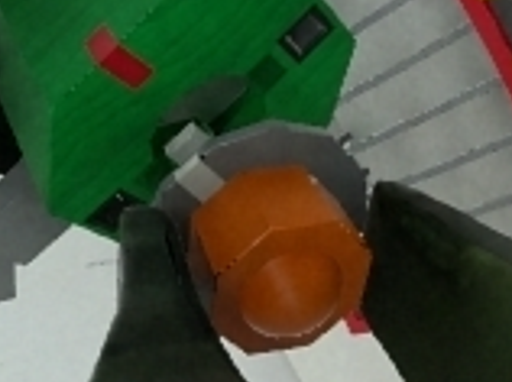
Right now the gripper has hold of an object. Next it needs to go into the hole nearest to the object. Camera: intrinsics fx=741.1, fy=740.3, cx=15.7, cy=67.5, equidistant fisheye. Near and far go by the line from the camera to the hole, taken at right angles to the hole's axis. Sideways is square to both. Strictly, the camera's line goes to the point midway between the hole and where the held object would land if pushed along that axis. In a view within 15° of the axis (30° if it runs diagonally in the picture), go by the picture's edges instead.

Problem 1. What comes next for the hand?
Swing the object's tail end 4.0° right and 20.5° to the far side, pivoting on its leading end. Move the object 2 mm right and 3 mm to the near side. Then guide it straight in.

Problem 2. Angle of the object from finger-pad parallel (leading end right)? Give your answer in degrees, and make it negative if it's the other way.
1.0

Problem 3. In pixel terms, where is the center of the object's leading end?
(236, 183)

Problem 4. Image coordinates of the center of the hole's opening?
(210, 126)

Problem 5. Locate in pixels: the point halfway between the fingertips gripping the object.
(263, 240)

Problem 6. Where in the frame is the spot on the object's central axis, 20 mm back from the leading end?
(269, 247)

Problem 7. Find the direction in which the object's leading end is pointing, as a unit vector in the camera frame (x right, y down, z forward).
[-0.03, -0.40, 0.92]

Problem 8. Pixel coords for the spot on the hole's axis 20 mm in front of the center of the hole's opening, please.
(261, 197)

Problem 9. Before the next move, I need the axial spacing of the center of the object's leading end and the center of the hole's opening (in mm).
12

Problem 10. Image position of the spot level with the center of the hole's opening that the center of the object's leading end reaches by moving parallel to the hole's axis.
(206, 141)
